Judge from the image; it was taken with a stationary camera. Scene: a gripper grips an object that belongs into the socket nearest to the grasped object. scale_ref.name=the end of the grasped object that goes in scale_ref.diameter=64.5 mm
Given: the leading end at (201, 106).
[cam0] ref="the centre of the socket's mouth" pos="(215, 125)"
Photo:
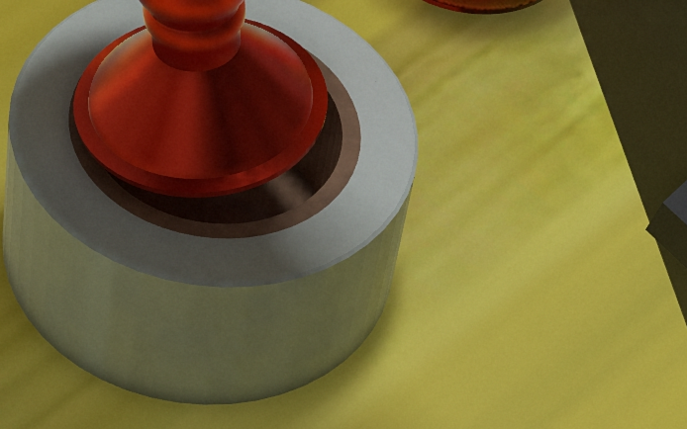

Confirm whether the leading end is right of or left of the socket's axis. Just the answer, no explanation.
left
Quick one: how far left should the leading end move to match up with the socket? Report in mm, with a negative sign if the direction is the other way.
-4.3
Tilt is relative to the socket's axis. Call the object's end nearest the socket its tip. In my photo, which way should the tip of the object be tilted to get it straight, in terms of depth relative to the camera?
Away from the camera
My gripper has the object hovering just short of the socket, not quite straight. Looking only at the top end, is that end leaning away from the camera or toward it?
Away from the camera.
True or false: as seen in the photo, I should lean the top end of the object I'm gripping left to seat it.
False
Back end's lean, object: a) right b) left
b
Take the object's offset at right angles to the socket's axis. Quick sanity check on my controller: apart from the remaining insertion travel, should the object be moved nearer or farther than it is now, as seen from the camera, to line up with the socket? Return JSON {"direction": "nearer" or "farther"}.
{"direction": "nearer"}
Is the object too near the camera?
No
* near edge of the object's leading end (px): (188, 198)
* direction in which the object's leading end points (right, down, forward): [-0.02, 0.66, 0.75]
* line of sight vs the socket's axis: 42°
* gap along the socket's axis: 5.6 mm
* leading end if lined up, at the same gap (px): (217, 111)
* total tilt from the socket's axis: 8°
